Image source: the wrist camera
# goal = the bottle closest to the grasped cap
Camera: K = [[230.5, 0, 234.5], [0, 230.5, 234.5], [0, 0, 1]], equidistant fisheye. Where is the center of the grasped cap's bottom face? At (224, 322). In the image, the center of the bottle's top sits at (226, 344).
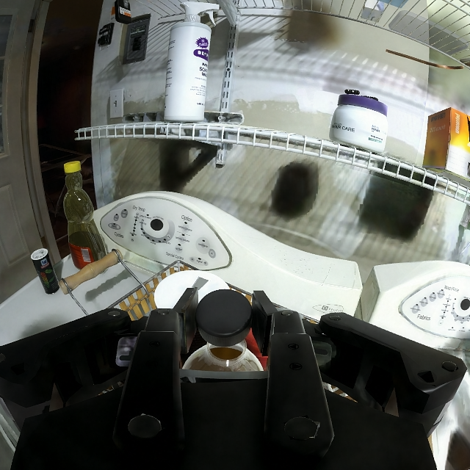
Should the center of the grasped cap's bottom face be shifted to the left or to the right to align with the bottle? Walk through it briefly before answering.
Bottom at (224, 322), bottle at (226, 344)
Gap along the axis ≈ 27.8 mm
Pushed straight on, it lands at (221, 349)
Its miss has a component of 4.5 px to the left
Scale that way ≈ 1.56 px/mm
Offset = 4.5 / 1.56 = 2.9 mm
Answer: right
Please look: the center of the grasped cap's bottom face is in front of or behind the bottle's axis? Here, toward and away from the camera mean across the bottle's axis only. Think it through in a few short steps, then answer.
Bottom at (224, 322), bottle at (226, 344)
Gap along the axis ≈ 27.8 mm
Pushed straight on, it lands at (221, 349)
Its miss has a component of 5.7 px toward the viewer
Scale that way ≈ 1.24 px/mm
Offset = 5.7 / 1.24 = 4.6 mm
Answer: in front
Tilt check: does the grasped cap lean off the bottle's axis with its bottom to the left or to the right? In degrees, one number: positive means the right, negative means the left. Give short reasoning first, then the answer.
Bottom at (224, 322)
10 mm back along its center line: (224, 313)
If it were straight, that would be at (226, 310)
The difference has a component of 1.1 px to the left
At about 1.92 px/mm, that's 1.1 / 1.92 = 0.6 mm
Its top leans asin(0.6 / 10) = 3° that way, so its bottom points to the right
Answer: +3
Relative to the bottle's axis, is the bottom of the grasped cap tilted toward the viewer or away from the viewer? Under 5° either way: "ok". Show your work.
If it were straight, the grasped cap would be seen about 40° from end-on
It's seen about 28° from end-on
Its top leans 40 - 28 = 12° toward the viewer, so its bottom points away from the viewer
Answer: away
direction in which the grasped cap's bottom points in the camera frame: [-0.03, 0.77, 0.64]
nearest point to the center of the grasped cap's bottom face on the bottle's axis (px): (230, 317)
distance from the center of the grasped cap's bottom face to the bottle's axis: 5.4 mm
